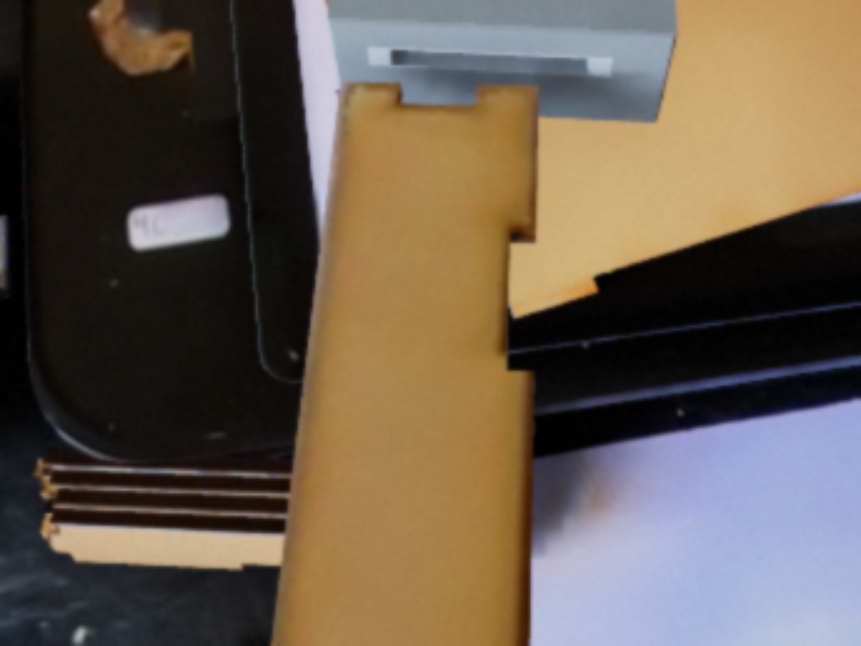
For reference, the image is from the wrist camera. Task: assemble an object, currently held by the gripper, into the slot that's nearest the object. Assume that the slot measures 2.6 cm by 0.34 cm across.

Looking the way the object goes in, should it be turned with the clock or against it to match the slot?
With it

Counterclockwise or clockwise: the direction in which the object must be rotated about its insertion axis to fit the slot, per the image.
clockwise

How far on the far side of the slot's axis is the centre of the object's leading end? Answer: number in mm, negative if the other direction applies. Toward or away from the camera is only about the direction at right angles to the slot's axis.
-0.7

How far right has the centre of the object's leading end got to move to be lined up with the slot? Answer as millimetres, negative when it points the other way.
+6.1

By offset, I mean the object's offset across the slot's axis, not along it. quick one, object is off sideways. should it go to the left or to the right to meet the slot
to the right

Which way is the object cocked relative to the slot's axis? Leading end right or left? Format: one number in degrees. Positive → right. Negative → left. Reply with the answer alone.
-1

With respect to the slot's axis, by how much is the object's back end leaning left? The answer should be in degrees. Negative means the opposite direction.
-1

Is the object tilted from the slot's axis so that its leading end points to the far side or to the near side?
Near side

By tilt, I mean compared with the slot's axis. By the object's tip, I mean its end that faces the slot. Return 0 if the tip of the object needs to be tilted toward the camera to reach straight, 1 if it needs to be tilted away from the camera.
1

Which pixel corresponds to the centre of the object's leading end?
[439, 88]

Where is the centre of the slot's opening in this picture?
[488, 61]

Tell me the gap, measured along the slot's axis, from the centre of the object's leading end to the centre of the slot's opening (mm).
5.4 mm

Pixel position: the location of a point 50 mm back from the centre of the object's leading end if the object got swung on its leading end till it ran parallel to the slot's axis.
[400, 492]

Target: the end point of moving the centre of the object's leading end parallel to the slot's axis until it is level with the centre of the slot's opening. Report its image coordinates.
[442, 54]
